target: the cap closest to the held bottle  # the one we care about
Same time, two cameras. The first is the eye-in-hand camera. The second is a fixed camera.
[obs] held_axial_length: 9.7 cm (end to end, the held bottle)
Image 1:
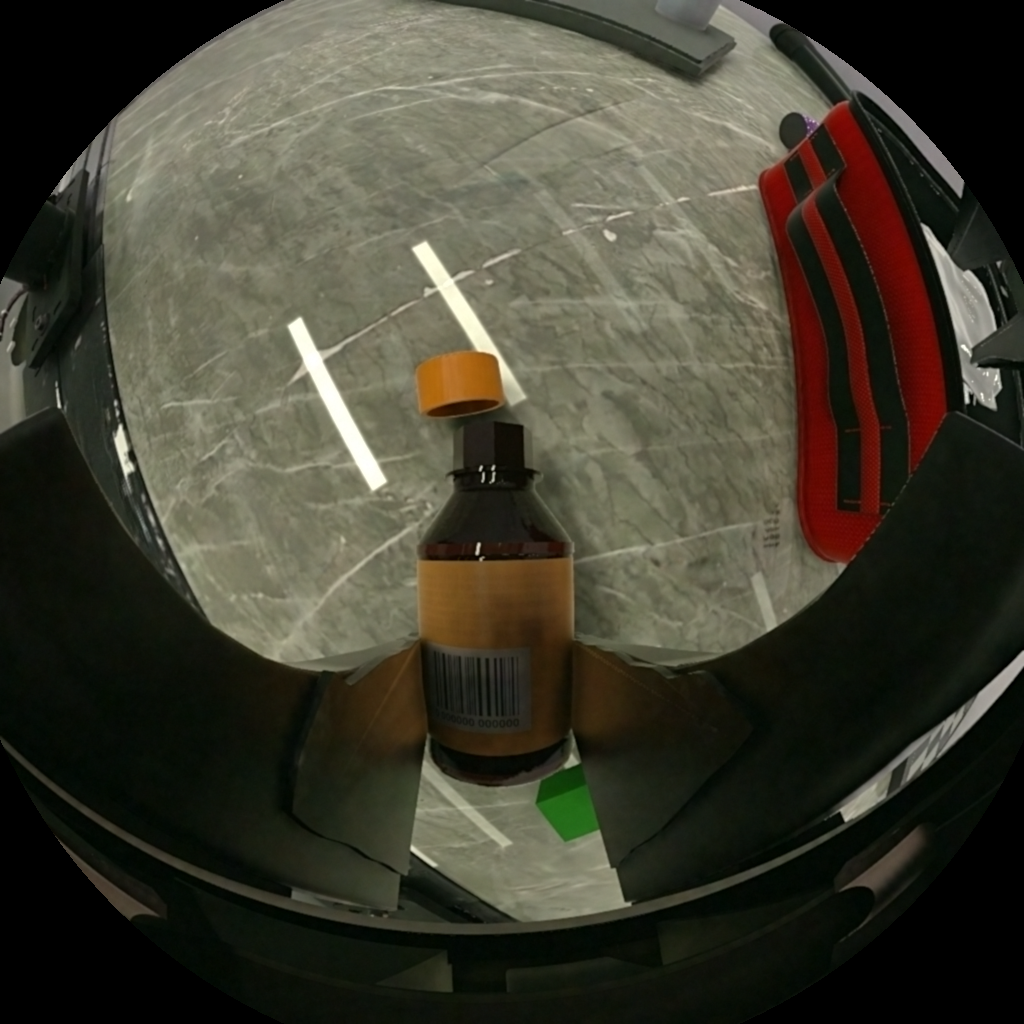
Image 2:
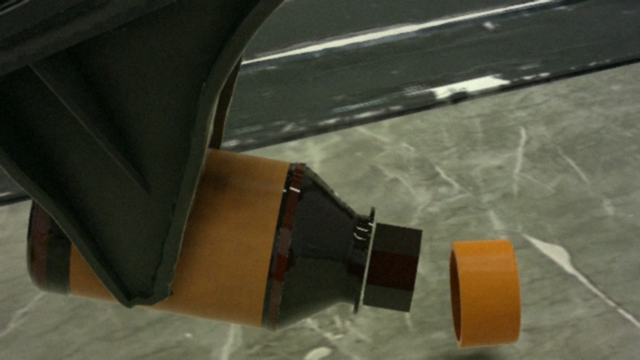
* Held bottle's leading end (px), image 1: (492, 432)
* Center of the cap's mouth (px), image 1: (462, 408)
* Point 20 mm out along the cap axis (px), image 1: (472, 468)
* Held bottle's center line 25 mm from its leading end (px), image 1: (493, 518)
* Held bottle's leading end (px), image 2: (416, 269)
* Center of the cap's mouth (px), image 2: (455, 295)
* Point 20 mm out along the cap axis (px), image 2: (379, 300)
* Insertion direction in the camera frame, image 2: [1.00, -0.06, 0.02]
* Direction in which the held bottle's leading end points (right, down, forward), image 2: [0.98, 0.17, -0.02]
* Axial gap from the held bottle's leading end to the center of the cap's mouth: 10.9 mm
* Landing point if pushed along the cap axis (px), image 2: (458, 266)
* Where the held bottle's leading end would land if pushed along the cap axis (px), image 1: (487, 396)

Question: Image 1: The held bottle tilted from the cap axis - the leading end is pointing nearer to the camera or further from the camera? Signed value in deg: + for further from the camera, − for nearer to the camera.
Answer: +11

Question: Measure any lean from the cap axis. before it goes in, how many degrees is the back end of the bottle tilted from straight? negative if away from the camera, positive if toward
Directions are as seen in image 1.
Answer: +11°

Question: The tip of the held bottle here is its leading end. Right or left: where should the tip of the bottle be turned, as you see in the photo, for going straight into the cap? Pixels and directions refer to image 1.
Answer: left

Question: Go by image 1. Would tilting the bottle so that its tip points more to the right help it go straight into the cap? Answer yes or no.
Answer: no

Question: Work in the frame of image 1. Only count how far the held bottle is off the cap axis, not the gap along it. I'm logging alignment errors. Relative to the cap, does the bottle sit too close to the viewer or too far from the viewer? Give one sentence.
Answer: It sits too close to the viewer.

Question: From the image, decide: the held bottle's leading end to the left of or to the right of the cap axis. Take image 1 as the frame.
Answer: Right

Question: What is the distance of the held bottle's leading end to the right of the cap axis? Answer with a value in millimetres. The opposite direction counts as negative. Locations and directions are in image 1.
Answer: +8.0
